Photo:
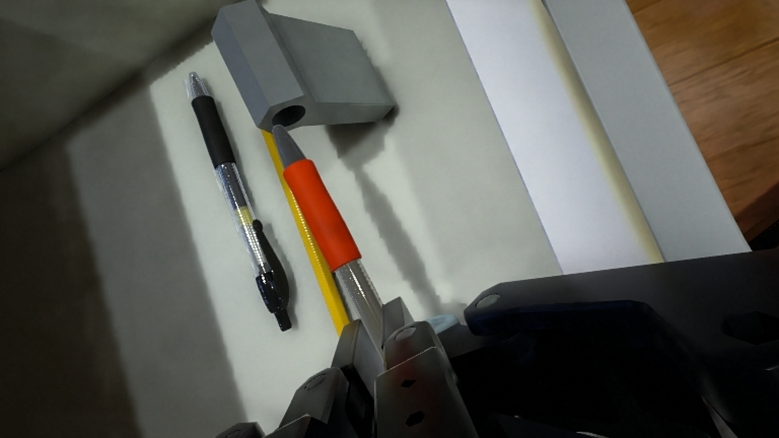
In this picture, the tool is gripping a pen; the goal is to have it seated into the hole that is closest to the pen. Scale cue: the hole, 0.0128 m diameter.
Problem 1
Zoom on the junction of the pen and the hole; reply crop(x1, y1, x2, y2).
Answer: crop(190, 70, 360, 240)
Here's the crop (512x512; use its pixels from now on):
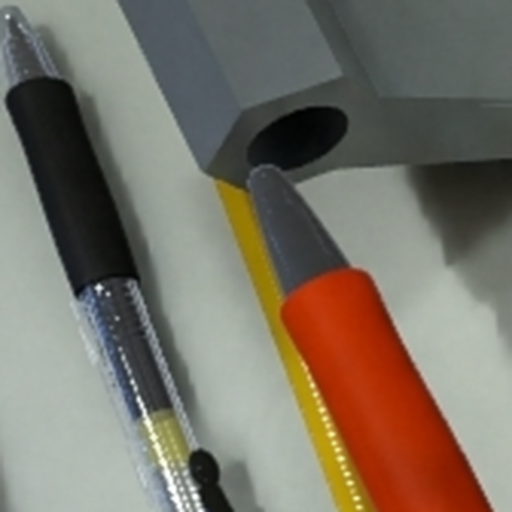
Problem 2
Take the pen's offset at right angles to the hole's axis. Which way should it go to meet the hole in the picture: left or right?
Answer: Right
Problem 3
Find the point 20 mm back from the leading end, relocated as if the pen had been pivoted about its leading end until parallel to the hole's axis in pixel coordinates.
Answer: (334, 317)
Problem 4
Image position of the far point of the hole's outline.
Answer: (309, 163)
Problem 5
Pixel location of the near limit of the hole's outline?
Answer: (286, 114)
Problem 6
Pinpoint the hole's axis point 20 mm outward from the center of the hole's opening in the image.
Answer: (371, 284)
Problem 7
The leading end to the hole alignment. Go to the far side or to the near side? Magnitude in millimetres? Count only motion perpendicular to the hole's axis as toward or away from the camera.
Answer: 2.3 mm to the near side
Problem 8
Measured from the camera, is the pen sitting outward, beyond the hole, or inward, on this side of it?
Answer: Outward
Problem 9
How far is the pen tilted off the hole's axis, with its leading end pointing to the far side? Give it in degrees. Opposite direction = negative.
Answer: 1
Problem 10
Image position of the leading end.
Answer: (262, 173)
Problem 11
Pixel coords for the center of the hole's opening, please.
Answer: (298, 140)
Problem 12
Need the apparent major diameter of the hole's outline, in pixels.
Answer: 109
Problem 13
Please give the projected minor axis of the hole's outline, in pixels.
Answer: 54
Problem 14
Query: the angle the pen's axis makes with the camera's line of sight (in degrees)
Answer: 61
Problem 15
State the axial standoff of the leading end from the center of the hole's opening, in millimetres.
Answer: 0.8
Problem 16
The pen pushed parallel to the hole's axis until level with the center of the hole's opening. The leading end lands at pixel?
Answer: (259, 167)
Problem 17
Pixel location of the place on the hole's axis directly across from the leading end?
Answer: (301, 145)
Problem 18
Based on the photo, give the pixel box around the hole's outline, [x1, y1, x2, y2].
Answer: [246, 105, 348, 172]
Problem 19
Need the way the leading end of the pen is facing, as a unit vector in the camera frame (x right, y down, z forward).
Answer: [-0.47, -0.86, 0.19]
